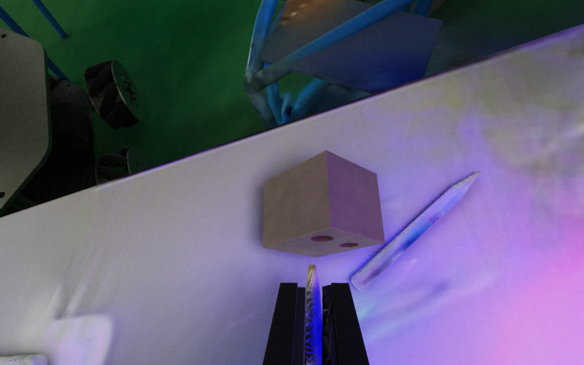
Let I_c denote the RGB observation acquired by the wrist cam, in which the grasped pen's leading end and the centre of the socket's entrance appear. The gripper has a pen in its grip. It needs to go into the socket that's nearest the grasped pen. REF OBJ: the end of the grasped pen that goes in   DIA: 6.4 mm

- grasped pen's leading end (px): (312, 264)
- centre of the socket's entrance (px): (321, 238)
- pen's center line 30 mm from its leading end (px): (314, 343)
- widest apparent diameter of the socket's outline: 23 px
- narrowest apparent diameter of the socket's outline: 6 px
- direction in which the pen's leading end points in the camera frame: [-0.01, -0.93, 0.38]
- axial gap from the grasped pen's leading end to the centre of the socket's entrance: 11.2 mm
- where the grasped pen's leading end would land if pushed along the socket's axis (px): (311, 237)
